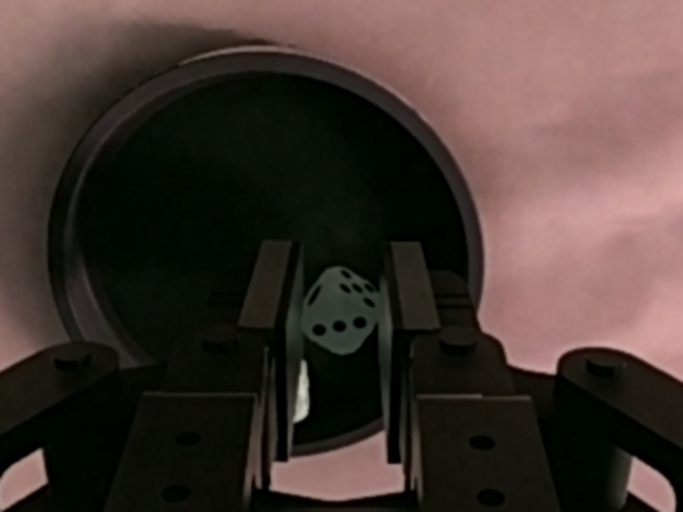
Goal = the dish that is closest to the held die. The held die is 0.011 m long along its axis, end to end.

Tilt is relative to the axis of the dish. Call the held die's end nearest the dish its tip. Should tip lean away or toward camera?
away
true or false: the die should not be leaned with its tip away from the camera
false
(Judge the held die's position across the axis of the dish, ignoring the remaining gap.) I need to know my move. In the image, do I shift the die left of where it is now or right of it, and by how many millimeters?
Left of it, 15.0 mm
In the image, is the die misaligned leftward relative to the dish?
No
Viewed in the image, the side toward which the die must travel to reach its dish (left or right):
Left
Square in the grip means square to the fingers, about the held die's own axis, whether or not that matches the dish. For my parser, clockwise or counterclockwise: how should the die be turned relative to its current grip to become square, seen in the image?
counterclockwise
